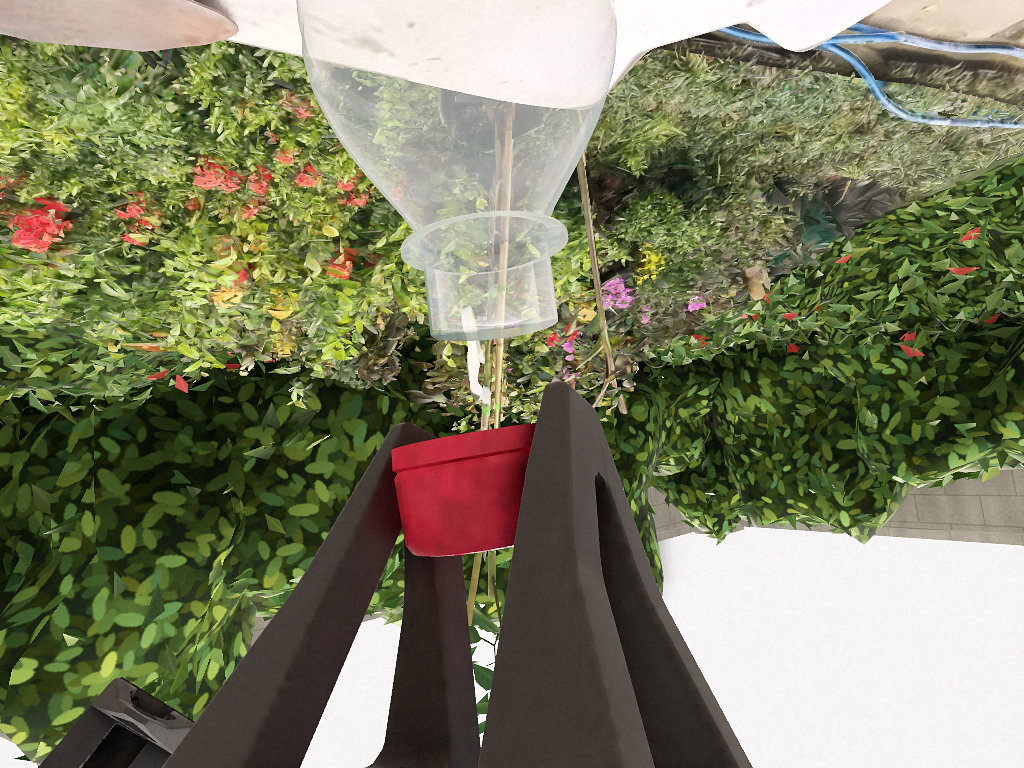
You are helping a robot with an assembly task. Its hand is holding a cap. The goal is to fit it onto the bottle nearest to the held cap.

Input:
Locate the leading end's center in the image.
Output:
(481, 436)
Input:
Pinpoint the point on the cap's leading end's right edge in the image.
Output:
(569, 421)
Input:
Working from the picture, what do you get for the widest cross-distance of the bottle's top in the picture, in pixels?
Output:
129
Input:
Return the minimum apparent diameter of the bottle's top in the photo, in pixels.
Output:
24
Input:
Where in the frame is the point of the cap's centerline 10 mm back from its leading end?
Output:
(490, 492)
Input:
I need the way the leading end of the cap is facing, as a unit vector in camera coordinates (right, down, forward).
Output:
[-0.17, -0.98, 0.13]
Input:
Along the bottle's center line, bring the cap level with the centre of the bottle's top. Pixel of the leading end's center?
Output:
(468, 322)
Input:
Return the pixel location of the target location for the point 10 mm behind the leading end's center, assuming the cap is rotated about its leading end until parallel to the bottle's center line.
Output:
(487, 492)
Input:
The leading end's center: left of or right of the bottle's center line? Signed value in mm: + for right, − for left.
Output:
-5
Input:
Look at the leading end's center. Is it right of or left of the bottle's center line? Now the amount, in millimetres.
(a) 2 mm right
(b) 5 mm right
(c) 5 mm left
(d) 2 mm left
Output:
c
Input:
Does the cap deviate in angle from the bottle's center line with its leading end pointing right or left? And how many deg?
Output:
2.7° left
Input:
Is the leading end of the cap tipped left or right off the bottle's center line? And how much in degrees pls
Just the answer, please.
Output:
2.7° left
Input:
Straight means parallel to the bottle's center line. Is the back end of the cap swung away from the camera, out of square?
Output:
No
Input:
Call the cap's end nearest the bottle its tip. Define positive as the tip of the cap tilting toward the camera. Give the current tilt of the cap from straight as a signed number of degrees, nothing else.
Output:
-2.2
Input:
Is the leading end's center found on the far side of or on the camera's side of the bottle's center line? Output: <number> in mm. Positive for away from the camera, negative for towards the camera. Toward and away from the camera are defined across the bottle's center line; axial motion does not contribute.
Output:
-8
